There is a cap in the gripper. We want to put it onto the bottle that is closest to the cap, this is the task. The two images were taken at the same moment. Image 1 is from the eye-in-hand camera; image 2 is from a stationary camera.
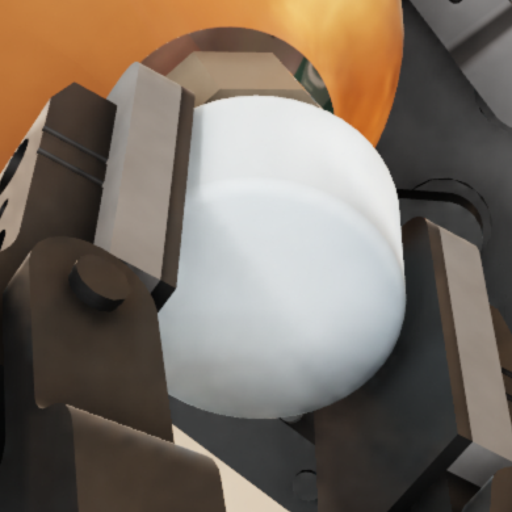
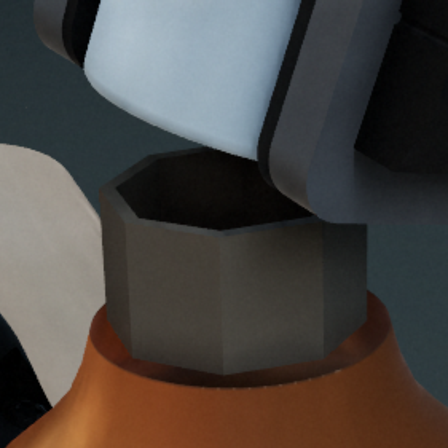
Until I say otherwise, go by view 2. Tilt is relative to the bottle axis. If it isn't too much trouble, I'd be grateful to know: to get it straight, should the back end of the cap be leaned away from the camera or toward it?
Toward
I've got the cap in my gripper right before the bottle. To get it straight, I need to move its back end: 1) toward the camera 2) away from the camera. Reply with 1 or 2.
1
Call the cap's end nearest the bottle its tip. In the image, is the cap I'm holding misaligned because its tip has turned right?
No
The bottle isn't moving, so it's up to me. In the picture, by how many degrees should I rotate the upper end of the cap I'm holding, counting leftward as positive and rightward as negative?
18.4°
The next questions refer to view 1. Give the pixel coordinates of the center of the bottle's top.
[252, 186]
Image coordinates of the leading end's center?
[258, 210]
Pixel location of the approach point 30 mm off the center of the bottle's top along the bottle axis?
[329, 305]
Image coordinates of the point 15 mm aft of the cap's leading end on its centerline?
[255, 296]
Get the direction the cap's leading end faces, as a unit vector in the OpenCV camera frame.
[0.08, -0.52, 0.85]
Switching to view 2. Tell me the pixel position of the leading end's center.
[239, 116]
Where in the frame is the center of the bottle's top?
[231, 185]
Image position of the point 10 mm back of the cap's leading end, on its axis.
[273, 8]
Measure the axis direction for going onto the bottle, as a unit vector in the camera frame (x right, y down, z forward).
[0.08, 0.88, 0.47]
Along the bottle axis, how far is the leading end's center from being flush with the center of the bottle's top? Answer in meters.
0.007 m
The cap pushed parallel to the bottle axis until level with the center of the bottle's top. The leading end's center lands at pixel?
[241, 187]
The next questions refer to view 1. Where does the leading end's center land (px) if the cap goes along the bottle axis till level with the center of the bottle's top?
[243, 186]
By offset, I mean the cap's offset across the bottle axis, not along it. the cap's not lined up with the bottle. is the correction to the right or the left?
to the right
